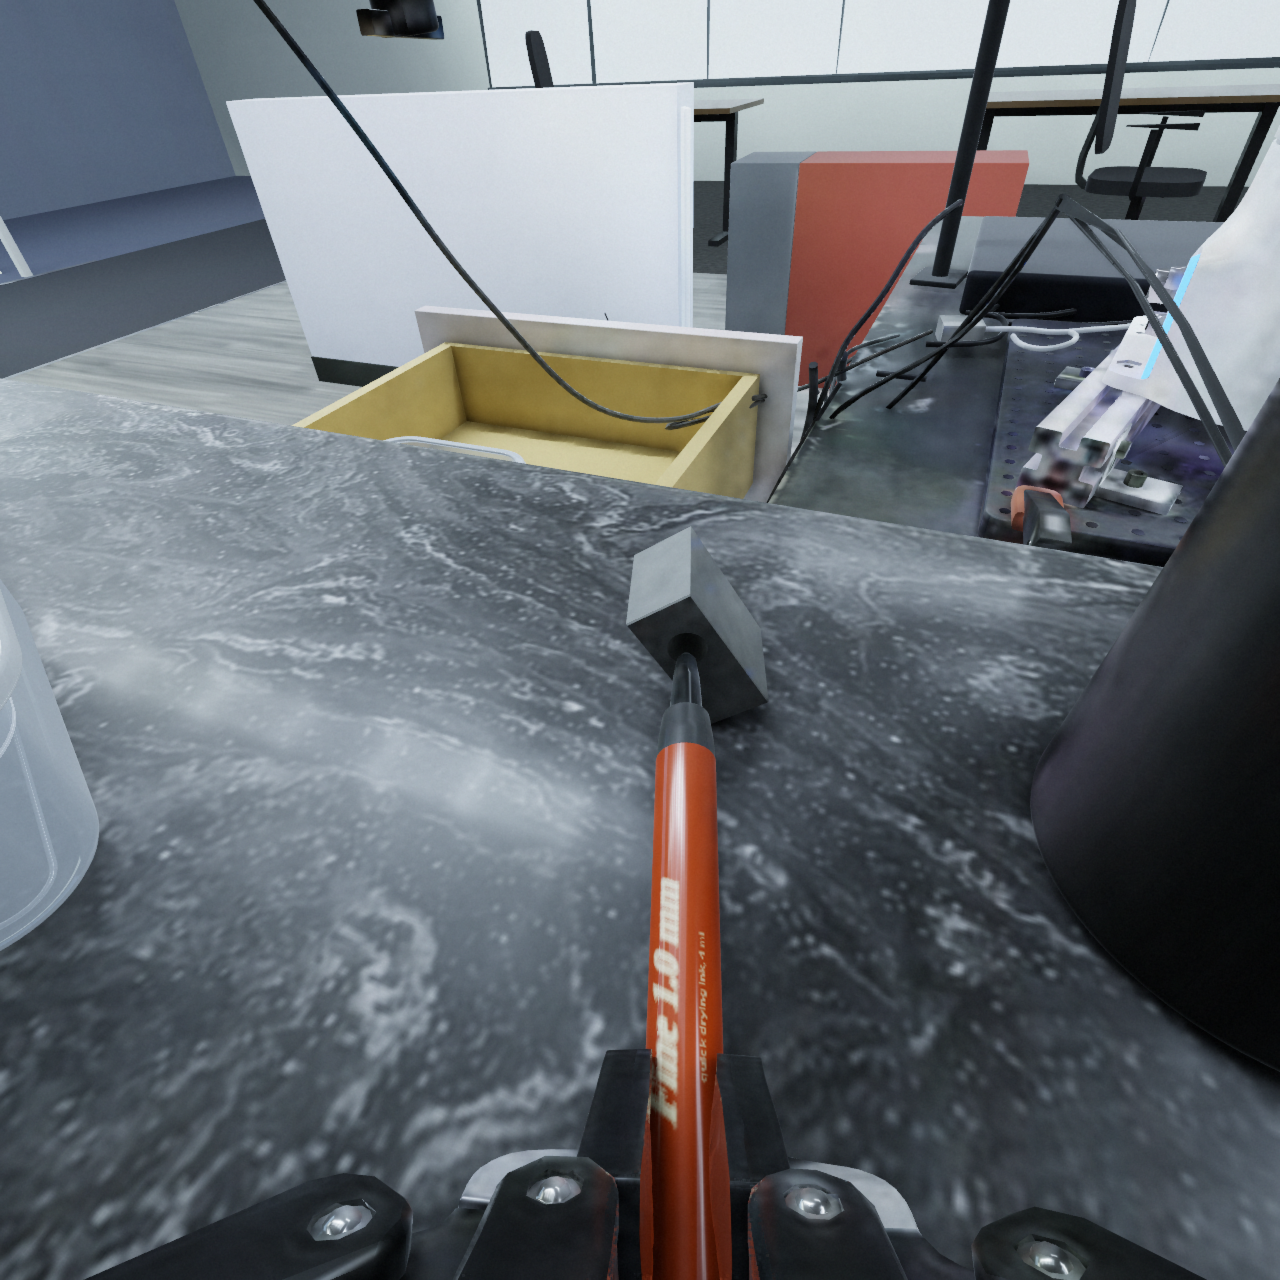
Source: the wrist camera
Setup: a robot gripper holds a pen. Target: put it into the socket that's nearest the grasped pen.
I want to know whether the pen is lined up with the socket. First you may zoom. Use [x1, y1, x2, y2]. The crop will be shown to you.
[640, 600, 760, 720]
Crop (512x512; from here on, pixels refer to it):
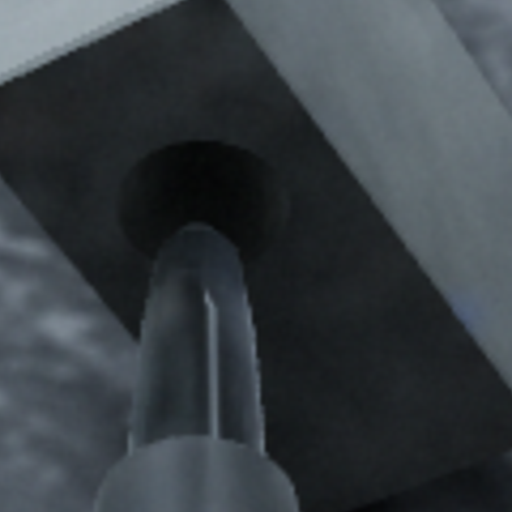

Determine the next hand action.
It's lined up and straight, so slide it straight in.
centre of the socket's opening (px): [201, 207]
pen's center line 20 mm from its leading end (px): [196, 466]
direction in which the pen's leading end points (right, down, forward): [0.05, -0.65, 0.76]
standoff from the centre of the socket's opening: 1.9 mm
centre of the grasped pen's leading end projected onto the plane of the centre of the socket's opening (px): [198, 214]
